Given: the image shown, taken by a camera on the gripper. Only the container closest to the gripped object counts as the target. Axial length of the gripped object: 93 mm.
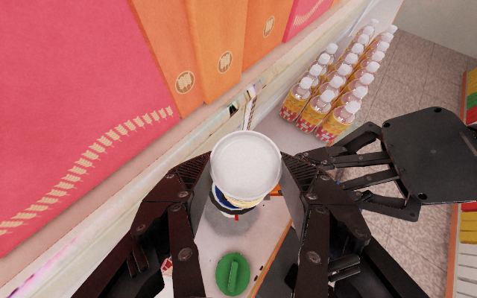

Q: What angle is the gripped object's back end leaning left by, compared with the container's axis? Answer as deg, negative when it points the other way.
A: 5
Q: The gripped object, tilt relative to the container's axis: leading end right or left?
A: right
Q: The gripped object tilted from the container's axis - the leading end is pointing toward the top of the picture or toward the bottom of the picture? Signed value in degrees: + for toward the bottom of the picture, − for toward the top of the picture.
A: -1
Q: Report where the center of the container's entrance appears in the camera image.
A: (235, 184)
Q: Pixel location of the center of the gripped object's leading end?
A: (244, 184)
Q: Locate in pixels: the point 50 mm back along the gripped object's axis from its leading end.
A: (244, 175)
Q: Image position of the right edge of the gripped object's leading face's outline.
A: (266, 184)
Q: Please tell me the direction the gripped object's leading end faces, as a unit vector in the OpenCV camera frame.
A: [0.02, 0.41, 0.91]
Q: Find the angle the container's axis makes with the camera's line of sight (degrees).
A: 13 degrees
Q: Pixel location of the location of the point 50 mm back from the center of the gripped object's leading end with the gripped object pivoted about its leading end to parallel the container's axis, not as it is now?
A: (248, 174)
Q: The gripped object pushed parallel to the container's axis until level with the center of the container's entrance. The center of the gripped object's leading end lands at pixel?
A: (244, 185)
